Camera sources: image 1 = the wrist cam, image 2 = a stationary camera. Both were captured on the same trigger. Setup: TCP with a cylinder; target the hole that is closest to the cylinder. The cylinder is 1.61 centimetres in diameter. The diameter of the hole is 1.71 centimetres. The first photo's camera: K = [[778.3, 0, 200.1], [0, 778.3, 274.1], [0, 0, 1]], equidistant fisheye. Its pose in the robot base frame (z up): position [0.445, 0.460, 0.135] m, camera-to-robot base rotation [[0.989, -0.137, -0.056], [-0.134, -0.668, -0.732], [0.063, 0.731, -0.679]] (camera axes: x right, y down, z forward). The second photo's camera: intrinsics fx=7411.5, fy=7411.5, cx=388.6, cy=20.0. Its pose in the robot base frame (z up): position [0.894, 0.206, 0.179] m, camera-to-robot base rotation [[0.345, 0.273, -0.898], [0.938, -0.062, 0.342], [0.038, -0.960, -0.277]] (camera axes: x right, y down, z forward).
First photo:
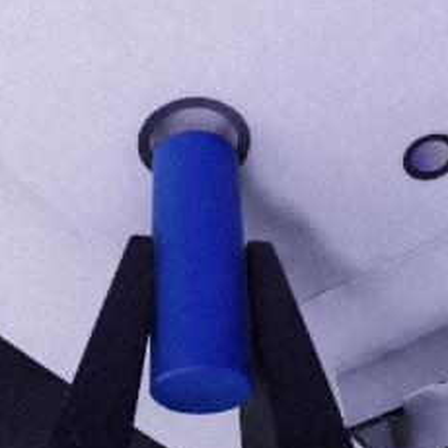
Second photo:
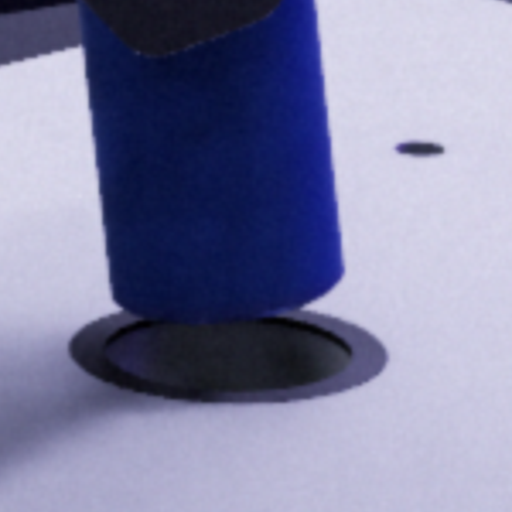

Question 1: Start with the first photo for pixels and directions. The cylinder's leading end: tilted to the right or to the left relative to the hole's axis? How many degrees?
3° right
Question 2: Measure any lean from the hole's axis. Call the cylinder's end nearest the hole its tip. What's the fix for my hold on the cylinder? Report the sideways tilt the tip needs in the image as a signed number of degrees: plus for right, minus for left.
-3°
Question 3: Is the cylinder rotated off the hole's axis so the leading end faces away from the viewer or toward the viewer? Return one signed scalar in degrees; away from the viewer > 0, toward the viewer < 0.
-7
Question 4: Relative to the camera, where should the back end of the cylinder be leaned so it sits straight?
Toward the camera
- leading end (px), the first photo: (195, 158)
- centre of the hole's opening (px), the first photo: (194, 144)
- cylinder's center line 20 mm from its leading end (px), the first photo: (197, 242)
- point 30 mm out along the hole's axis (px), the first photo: (204, 254)
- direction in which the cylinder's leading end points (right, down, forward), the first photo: [-0.02, -0.82, 0.58]
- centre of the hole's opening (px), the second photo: (228, 350)
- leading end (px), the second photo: (228, 289)
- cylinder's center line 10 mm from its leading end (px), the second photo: (213, 150)
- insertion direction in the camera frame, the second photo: [-0.04, 0.96, 0.28]
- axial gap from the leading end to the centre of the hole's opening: 4.5 mm
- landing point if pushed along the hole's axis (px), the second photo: (226, 351)
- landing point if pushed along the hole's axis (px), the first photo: (194, 144)
